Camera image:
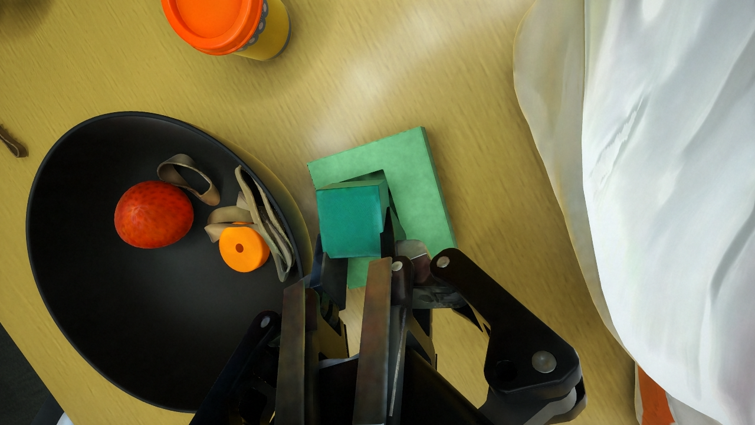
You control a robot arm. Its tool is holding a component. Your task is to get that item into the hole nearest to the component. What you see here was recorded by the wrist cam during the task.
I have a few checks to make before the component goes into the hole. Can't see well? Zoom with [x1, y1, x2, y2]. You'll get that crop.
[300, 130, 450, 280]
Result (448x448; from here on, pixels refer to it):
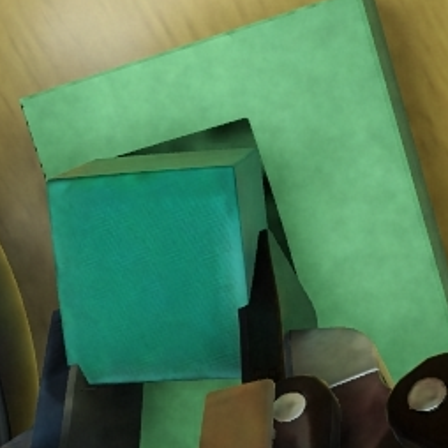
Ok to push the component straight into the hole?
No. Roll the component 12° counterclockwise, as seen from its rear end. Then slide it straight in.
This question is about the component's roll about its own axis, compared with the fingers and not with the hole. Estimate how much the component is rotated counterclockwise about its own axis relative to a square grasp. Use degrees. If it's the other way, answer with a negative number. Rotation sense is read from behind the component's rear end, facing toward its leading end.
-18
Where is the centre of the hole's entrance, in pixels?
x=192, y=237
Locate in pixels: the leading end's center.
x=185, y=247
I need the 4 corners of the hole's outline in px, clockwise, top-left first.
x=79, y=166, x=249, y=115, x=307, y=309, x=140, y=350
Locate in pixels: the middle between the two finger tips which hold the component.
x=185, y=306
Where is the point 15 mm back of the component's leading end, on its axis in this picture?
x=162, y=267
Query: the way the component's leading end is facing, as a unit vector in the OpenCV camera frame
[0.21, -0.22, 0.95]
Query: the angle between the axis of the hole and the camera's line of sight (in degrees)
18
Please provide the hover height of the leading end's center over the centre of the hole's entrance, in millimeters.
6.4
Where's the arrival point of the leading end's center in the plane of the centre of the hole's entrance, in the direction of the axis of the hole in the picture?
x=193, y=240
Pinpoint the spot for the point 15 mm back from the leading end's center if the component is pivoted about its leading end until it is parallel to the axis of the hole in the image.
x=163, y=267
